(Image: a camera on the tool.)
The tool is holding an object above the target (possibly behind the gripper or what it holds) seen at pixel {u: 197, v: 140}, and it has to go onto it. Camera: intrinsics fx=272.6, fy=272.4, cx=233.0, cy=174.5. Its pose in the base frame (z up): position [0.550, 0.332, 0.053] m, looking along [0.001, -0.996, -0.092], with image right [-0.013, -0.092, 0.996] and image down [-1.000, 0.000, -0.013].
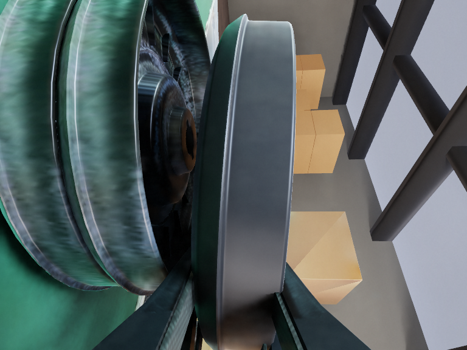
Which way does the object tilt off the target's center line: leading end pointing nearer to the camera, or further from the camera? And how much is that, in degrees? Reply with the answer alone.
Nearer, 1 deg
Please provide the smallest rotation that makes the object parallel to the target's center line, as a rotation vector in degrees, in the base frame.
[-1, 5, 0]
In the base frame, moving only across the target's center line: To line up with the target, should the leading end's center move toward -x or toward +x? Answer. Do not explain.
+x
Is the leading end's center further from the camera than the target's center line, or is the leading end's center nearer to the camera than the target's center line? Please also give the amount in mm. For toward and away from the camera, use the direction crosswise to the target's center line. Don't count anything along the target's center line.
Nearer, 2 mm
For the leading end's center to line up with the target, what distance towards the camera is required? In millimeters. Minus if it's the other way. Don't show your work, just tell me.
-2
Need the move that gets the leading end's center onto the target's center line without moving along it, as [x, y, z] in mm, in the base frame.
[20.3, -0.4, 0.0]
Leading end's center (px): (220, 181)
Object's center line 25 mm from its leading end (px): (272, 185)
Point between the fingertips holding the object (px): (229, 262)
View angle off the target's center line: 77 deg
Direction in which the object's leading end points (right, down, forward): [-0.99, -0.07, 0.08]
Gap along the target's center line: 11 mm
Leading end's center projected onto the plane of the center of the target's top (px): (198, 181)
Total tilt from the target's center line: 5 deg
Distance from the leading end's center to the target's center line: 20 mm
